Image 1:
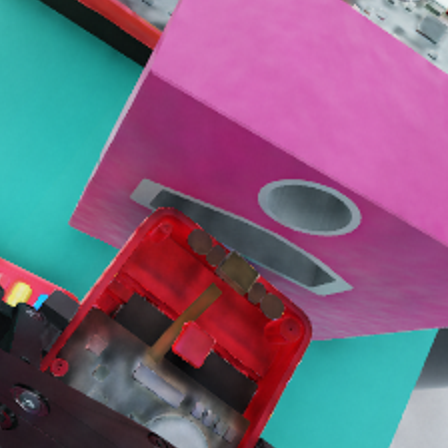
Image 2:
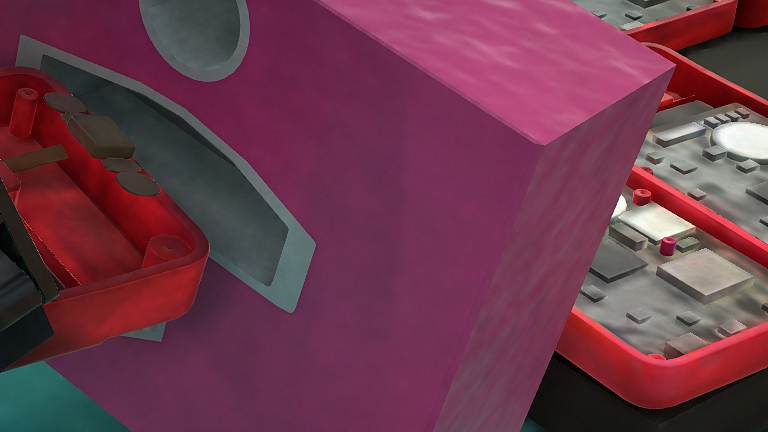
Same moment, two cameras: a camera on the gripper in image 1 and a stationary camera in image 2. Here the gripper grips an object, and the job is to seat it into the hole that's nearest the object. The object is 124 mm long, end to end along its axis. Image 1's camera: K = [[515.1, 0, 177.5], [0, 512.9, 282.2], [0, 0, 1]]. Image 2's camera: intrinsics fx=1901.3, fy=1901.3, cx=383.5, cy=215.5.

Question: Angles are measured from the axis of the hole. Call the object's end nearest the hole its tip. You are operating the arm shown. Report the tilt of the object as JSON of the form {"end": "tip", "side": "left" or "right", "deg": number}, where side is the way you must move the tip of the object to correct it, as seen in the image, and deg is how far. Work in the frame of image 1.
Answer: {"end": "tip", "side": "left", "deg": 11}
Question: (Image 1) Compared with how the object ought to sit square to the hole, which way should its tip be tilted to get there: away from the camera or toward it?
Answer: Toward it
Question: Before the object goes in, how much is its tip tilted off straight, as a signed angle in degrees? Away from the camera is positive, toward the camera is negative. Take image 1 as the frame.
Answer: +7°
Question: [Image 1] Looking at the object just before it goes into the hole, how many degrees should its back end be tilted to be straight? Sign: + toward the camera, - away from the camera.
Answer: -7°
